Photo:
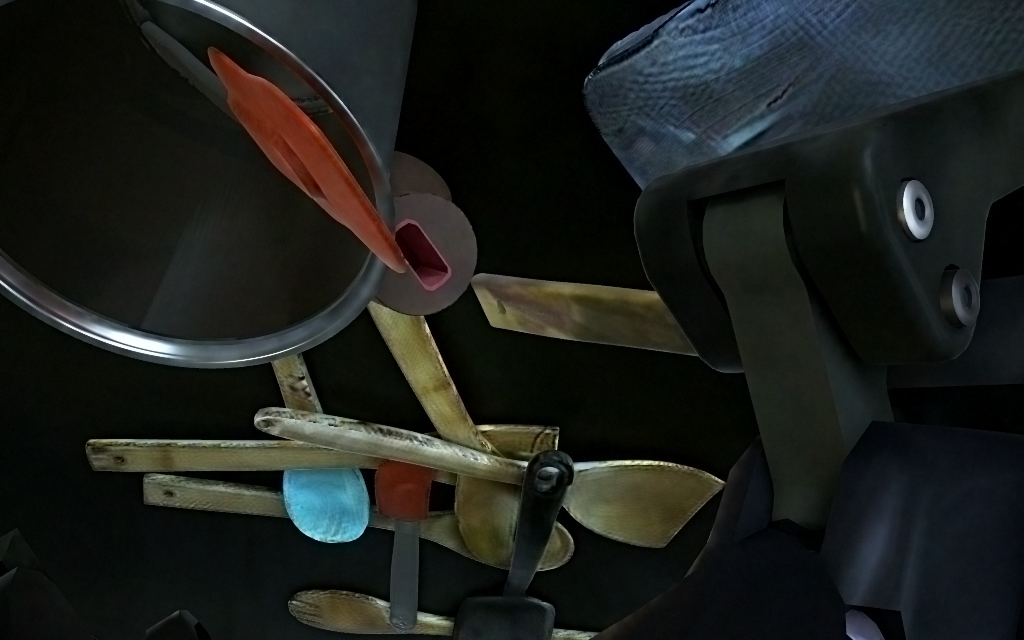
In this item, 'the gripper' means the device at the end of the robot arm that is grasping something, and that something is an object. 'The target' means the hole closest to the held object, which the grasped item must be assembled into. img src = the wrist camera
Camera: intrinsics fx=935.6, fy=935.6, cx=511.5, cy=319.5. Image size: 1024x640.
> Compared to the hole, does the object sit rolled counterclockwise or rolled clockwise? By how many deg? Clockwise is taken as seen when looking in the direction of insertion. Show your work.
Across its leading end, its midline runs from [473, 275] to [496, 324]
Matched to the hole, that would run from [469, 278] to [500, 321]
So it's rolled about 11° clockwise
So: 11° clockwise
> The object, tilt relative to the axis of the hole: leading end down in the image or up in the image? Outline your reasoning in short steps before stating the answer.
Leading end at [485, 299]
50 mm back along its center line: [539, 306]
If it were straight, that would be at [538, 316]
The difference has a component of 10.6 px up in the image
At about 2.66 px/mm, that's 10.6 / 2.66 = 4.0 mm
Its tail end leans asin(4.0 / 50) = 5° that way, so its leading end points down in the image
So: Down
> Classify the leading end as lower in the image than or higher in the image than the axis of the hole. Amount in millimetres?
10.9 mm lower
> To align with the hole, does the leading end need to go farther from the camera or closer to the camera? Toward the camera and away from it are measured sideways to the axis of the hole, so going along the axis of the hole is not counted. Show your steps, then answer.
Leading end at [485, 299], hole at [420, 254]
Gap along the axis ≈ 22.4 mm
Pushed straight in, it lands at [465, 293]
Its miss has a component of 53.5 px farther from the camera
Scale that way ≈ 2.13 px/mm
Offset = 53.5 / 2.13 = 25.1 mm
So: Closer
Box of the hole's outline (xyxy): [392, 223, 447, 286]
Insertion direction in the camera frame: [-0.42, -0.15, 0.89]
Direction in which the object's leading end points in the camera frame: [-0.43, -0.07, 0.90]
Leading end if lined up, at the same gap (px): [439, 259]
